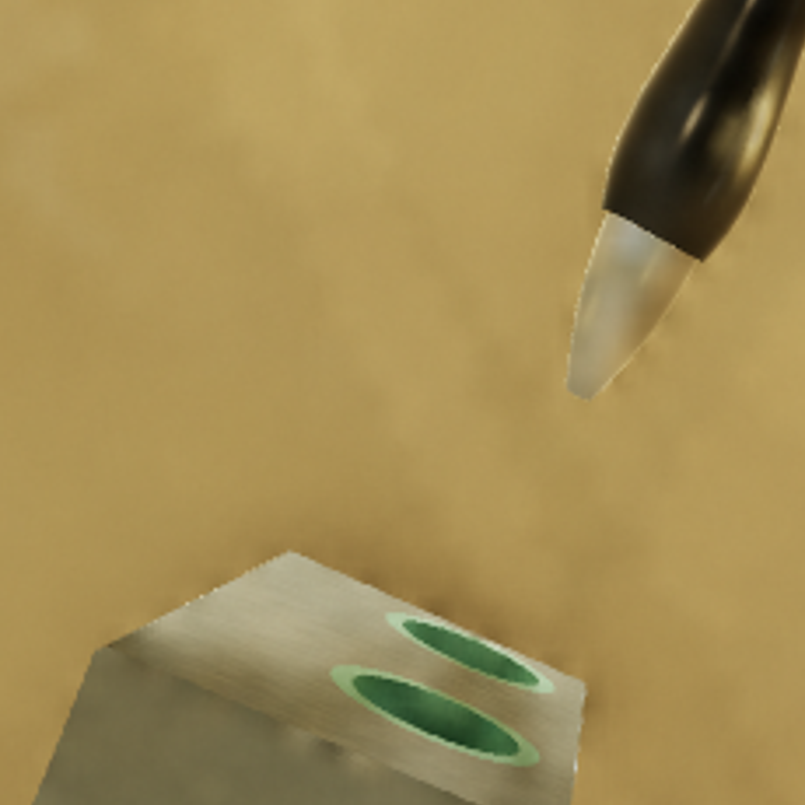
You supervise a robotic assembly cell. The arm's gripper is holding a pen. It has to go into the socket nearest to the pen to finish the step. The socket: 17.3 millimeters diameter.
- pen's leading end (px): [576, 398]
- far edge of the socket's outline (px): [444, 697]
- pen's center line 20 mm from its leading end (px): [666, 206]
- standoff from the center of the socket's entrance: 33.1 mm
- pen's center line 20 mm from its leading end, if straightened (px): [662, 205]
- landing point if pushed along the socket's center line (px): [441, 701]
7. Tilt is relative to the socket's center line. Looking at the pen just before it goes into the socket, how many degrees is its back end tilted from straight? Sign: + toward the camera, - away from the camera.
+3°
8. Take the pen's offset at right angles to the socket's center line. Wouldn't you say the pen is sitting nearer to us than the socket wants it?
No
